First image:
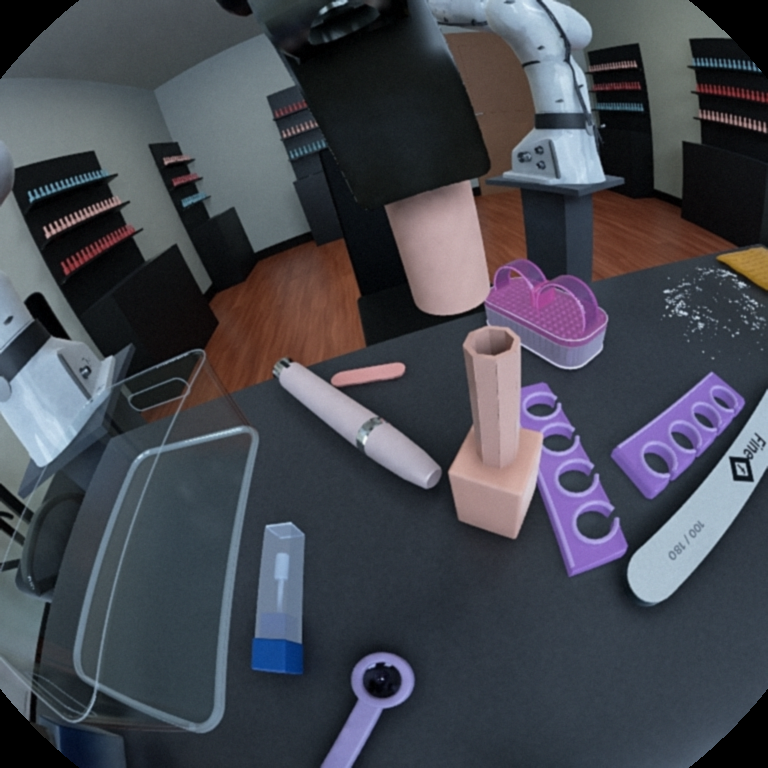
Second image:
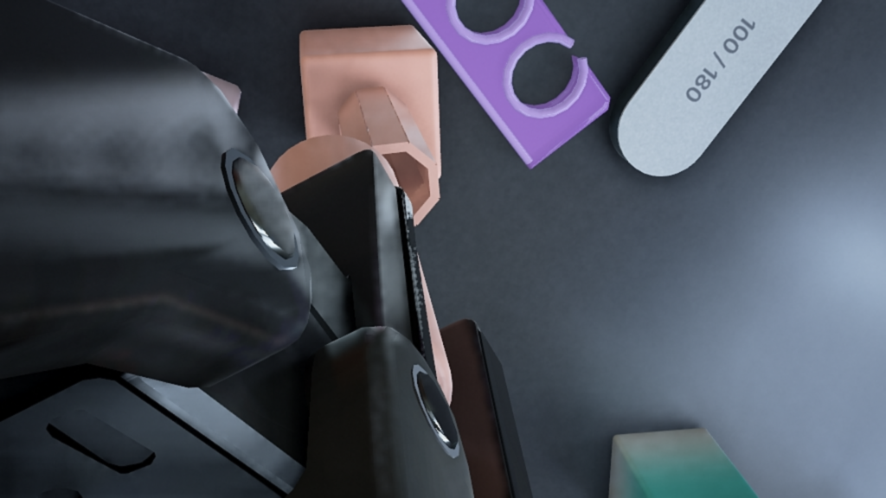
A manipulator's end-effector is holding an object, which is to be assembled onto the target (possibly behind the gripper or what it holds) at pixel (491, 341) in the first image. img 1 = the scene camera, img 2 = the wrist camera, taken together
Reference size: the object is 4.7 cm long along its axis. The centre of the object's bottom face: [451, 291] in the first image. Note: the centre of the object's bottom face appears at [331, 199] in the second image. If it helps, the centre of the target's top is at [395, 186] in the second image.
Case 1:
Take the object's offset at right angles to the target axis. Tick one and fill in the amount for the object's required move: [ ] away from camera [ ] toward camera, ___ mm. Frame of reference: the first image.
Toward camera, 5.9 mm

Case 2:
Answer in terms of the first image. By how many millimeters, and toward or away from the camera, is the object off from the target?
5.9 mm away from the camera.

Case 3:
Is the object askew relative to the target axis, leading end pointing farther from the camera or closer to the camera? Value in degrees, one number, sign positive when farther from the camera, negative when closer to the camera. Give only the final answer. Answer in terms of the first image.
6

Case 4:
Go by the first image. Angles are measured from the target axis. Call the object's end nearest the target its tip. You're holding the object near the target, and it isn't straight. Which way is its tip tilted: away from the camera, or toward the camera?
away

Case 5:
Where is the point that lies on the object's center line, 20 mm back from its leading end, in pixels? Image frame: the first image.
[432, 211]

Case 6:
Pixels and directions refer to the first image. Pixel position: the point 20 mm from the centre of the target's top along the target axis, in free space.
[482, 262]

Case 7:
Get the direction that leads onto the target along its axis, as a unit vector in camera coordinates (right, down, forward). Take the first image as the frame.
[0.26, 0.73, 0.63]

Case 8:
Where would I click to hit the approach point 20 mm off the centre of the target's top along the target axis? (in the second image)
[410, 231]

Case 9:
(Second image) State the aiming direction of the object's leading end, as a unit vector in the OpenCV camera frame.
[-0.16, -0.43, 0.89]

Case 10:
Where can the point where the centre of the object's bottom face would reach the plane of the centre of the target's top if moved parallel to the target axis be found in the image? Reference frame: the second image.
[329, 176]

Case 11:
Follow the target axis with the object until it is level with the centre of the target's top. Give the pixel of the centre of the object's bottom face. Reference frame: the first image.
[458, 331]

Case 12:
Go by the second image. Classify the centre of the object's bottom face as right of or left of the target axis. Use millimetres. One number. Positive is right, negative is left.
-8.9
